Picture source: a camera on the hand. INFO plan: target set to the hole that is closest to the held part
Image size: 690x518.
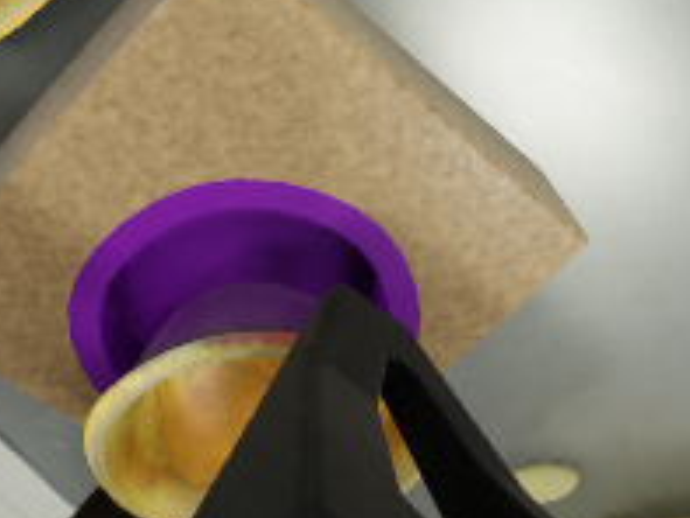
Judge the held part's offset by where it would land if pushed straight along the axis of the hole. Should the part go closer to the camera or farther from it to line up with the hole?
Closer
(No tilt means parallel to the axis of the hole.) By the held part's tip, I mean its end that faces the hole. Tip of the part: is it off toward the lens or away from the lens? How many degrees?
Toward the lens, 5.4°
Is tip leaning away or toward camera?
toward
